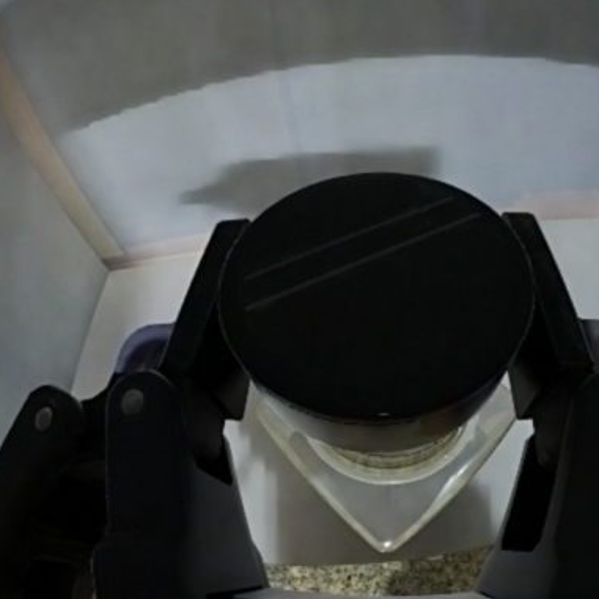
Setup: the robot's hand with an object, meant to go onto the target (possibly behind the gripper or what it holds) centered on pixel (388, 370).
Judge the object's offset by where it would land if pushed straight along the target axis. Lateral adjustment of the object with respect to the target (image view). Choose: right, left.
Right

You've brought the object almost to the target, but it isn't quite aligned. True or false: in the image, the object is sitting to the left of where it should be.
True

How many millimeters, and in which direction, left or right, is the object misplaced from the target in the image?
2 mm, left

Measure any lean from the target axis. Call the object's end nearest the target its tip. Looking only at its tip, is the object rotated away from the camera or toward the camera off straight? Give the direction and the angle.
Toward the camera, 3°
